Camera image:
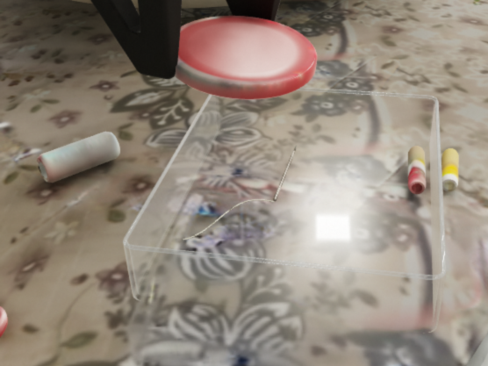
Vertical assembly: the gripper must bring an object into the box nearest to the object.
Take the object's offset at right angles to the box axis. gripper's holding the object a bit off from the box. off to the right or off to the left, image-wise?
to the left

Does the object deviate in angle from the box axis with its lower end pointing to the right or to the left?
Left

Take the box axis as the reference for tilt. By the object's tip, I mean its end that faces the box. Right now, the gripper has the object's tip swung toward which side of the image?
Left

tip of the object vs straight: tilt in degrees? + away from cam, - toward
+5°

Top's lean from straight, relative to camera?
5° toward the camera.

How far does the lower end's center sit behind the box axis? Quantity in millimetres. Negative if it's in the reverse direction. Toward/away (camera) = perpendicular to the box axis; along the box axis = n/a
17

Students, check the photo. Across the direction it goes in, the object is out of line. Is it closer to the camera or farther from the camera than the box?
Farther
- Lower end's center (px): (241, 62)
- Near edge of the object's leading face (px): (238, 101)
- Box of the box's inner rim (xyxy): [122, 83, 443, 277]
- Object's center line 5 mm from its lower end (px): (241, 48)
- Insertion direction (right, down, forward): [0.01, 0.83, 0.56]
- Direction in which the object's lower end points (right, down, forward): [-0.09, 0.78, 0.62]
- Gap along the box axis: 26 mm
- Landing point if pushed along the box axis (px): (244, 134)
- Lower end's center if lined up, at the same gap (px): (305, 83)
